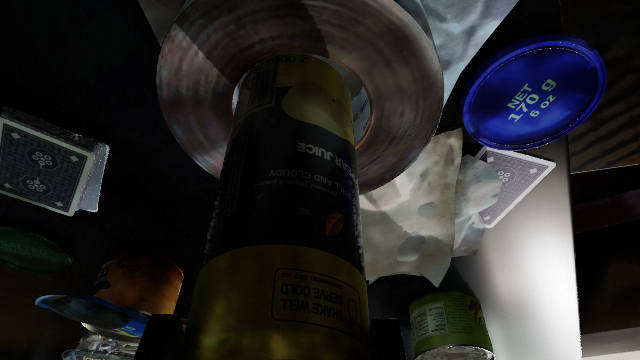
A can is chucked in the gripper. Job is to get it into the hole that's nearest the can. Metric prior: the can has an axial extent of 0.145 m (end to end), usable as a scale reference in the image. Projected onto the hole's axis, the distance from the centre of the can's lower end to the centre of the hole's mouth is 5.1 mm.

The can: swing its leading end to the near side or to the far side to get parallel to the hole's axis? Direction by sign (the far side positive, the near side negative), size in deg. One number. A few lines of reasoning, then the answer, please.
If it were straight, the can would be seen about 36° from end-on
It's seen about 36° from end-on
Its tail end leans 36 - 36 = 0°
So: 0

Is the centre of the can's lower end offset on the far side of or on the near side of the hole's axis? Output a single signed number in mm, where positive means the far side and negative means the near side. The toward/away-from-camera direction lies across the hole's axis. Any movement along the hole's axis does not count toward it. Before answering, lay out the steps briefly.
Leading end at (296, 94), hole at (301, 114)
Gap along the axis ≈ 5.1 mm
Pushed straight in, it lands at (296, 89)
Its miss has a component of 25.1 px to the near side
Scale that way ≈ 1.53 px/mm
Offset = 25.1 / 1.53 = 16.4 mm
So: -16.4

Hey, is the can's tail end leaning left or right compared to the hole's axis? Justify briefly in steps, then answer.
Leading end at (296, 94)
50 mm back along its center line: (291, 164)
If it were straight, that would be at (287, 163)
The difference has a component of 3.5 px right
At about 2.34 px/mm, that's 3.5 / 2.34 = 1.5 mm
Its tail end leans asin(1.5 / 50) = 2° that way, so its leading end points left
So: right

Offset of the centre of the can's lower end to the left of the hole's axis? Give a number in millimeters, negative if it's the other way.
3.8

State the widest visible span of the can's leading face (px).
97 px

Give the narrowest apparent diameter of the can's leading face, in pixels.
80 px

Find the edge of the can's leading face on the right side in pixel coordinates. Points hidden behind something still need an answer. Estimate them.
(343, 99)

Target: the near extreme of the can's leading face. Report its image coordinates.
(300, 51)

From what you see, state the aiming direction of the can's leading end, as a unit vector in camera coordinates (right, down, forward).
[0.00, -0.74, 0.68]
